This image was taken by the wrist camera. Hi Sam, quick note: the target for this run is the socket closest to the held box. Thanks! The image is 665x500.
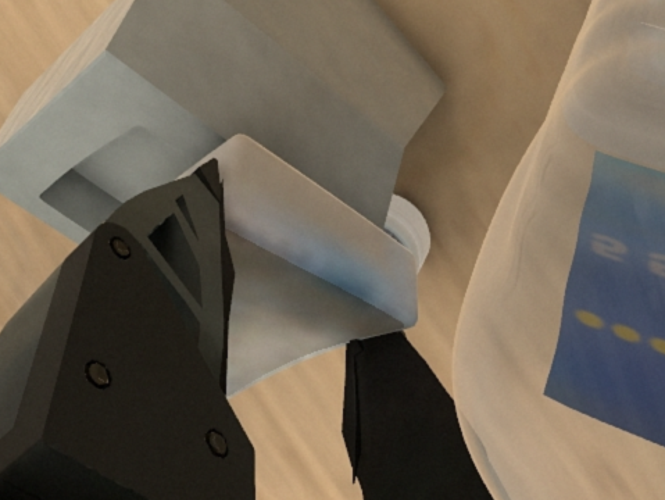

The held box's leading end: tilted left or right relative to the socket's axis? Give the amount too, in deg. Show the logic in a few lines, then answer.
Leading end at (241, 250)
10 mm back along its center line: (233, 284)
If it were straight, that would be at (227, 287)
The difference has a component of 4.1 px right
At about 4.43 px/mm, that's 4.1 / 4.43 = 0.9 mm
Its back end leans asin(0.9 / 10) = 5° that way, so its leading end points left
Final answer: Left, 5°

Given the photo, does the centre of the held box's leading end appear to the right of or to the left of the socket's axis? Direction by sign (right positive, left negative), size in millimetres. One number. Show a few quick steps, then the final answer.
Leading end at (241, 250), socket at (158, 215)
Gap along the axis ≈ 15.4 mm
Pushed straight in, it lands at (260, 198)
Its miss has a component of 87.3 px right
Scale that way ≈ 3.84 px/mm
Offset = 87.3 / 3.84 = 22.7 mm
Final answer: 22.7

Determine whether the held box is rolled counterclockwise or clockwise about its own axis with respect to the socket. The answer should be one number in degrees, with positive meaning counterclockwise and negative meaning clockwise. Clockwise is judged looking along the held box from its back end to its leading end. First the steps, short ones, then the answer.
Across its leading end, its midline runs from (155, 191) to (320, 304)
Matched to the socket, that would run from (155, 191) to (320, 304)
So it's rolled about 0°
Final answer: 0

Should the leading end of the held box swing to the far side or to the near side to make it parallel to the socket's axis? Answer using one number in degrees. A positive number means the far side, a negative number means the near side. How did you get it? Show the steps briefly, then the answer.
Leading end at (241, 250)
10 mm back along its center line: (233, 284)
If it were straight, that would be at (227, 287)
The difference has a component of 3.7 px to the near side
At about 1.94 px/mm, that's 3.7 / 1.94 = 1.9 mm
Its back end leans asin(1.9 / 10) = 11° that way, so its leading end points to the far side
Final answer: -11

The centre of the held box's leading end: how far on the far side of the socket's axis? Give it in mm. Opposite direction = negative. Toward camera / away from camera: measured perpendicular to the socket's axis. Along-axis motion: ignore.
-28.9

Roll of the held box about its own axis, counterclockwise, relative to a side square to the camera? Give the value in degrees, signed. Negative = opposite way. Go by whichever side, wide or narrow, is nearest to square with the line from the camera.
-32

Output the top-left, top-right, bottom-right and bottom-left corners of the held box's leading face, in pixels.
(85, 247), (242, 122), (418, 253), (240, 345)

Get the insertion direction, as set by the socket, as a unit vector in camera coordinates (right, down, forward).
[0.34, -0.76, 0.56]

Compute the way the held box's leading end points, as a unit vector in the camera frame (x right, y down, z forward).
[0.21, -0.67, 0.71]

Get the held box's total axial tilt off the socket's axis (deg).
12°
